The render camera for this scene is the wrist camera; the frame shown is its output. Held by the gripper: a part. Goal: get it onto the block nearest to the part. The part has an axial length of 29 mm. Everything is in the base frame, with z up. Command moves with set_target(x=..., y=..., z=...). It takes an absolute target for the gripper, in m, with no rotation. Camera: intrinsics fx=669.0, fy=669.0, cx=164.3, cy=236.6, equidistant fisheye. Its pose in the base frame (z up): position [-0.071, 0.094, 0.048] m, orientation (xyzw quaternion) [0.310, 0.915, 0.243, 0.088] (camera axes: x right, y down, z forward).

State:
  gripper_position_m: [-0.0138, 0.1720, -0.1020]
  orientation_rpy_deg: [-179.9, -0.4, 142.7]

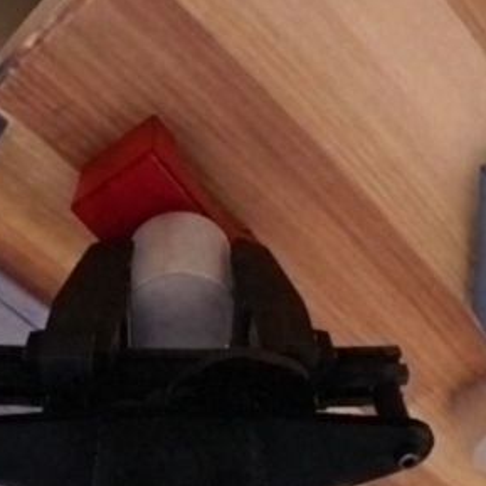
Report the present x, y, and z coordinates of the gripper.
[-0.0138, 0.1720, -0.1020]
